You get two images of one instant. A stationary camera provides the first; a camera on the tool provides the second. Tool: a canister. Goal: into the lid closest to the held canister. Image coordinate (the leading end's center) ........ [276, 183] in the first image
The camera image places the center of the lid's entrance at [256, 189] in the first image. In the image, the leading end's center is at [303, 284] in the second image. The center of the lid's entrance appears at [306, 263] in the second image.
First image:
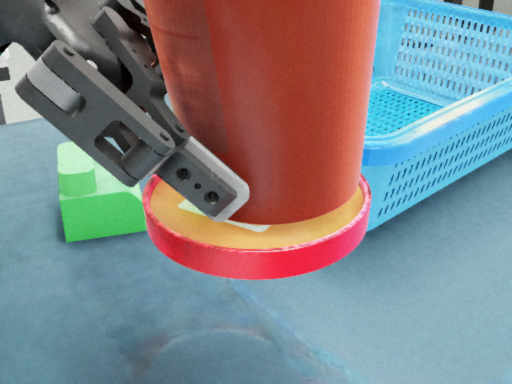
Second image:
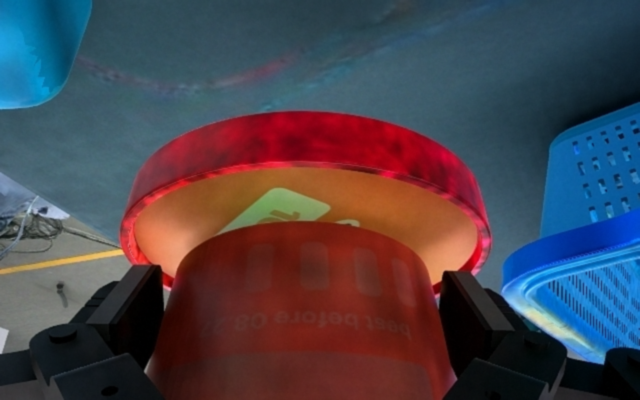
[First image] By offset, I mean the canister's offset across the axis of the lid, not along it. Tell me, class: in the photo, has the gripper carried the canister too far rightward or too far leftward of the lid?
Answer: It has carried it too far rightward.
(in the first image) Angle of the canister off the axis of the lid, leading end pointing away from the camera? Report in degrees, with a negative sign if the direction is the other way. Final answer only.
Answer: -1
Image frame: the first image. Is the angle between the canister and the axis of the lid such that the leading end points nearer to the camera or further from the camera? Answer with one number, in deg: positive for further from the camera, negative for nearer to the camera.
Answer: -1
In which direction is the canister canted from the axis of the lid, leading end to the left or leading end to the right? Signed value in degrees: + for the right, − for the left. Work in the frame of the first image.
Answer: 4
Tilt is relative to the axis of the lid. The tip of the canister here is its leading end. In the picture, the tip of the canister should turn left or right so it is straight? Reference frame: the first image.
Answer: left
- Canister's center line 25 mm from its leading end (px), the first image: [273, 138]
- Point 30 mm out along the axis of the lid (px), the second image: [304, 357]
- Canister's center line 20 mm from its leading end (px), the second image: [302, 342]
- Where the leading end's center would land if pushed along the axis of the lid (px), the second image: [303, 275]
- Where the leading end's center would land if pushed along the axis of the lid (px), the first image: [276, 189]
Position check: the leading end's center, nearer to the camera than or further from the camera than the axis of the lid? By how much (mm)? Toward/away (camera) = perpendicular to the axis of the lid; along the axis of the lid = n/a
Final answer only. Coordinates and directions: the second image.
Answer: 10 mm further
